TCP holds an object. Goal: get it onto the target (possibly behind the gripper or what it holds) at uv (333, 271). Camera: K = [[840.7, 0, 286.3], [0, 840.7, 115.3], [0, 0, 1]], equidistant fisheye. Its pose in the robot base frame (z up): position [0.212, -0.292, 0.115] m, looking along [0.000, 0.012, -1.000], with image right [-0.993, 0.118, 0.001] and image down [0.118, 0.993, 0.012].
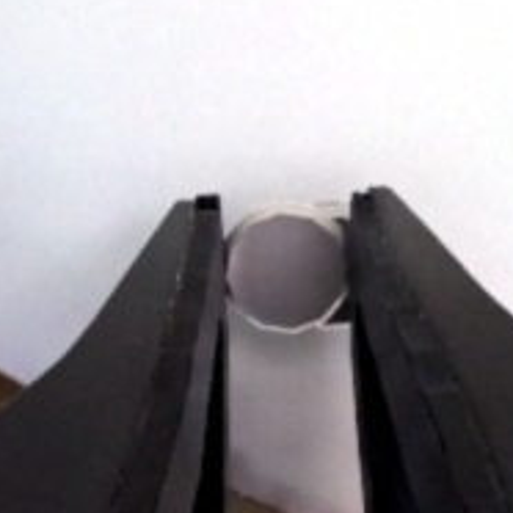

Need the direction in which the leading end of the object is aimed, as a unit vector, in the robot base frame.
[0.01, -0.06, -1.00]
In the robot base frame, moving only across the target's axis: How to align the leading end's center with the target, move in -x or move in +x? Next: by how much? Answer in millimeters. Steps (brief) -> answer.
Move right ≈ 6.2 mm, along [-0.99, 0.12, 0.00]
Move down in the image ≈ 1.7 mm, along [0.12, 0.99, 0.00]
x: 6.2 × -0.99 + 1.7 × 0.12 = -5.9 mm
So: 5.9 mm -x
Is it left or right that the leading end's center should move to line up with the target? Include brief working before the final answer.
Leading end at (285, 263), target at (333, 271)
Gap along the axis ≈ 3.0 mm
Pushed straight on, it lands at (285, 258)
Its miss has a component of 48.1 px left
Scale that way ≈ 7.82 px/mm
Offset = 48.1 / 7.82 = 6.2 mm
So: Right
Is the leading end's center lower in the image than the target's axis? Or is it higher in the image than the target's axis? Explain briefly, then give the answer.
Leading end at (285, 263), target at (333, 271)
Gap along the axis ≈ 3.0 mm
Pushed straight on, it lands at (285, 258)
Its miss has a component of 13.0 px up in the image
Scale that way ≈ 7.64 px/mm
Offset = 13.0 / 7.64 = 1.7 mm
So: Higher
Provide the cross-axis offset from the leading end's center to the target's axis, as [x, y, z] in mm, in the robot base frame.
[-5.9, 2.4, 0.0]
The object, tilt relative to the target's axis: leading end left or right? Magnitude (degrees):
1° left
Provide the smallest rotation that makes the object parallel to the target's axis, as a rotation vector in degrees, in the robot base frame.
[3, 1, 0]
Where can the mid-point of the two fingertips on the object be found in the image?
(285, 234)
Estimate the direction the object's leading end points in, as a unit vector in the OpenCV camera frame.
[-0.02, -0.07, 1.00]
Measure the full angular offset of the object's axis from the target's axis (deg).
3
